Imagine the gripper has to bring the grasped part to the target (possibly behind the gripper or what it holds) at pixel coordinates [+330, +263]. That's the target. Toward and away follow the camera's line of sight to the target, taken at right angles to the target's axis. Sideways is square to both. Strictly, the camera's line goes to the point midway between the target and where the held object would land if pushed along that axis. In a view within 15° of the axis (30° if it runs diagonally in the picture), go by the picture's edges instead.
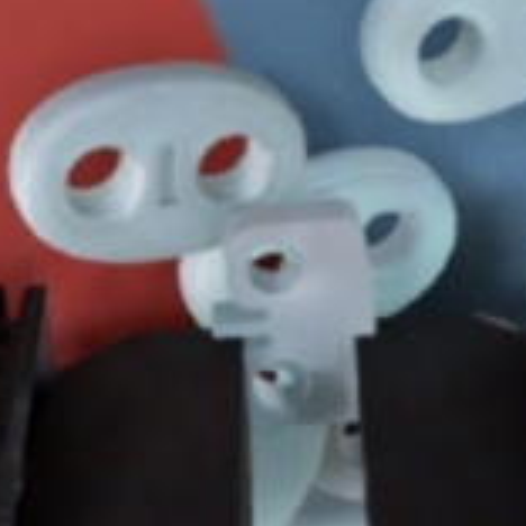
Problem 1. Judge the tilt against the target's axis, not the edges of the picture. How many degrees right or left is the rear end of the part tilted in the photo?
16° left.
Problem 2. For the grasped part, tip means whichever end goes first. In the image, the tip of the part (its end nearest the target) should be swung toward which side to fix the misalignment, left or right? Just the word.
left
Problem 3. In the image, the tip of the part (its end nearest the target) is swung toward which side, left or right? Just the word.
right
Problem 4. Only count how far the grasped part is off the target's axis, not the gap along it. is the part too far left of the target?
yes
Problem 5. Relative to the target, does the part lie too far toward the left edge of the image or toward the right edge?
It lies too far toward the left edge.
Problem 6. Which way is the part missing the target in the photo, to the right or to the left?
It's missing it to the left.
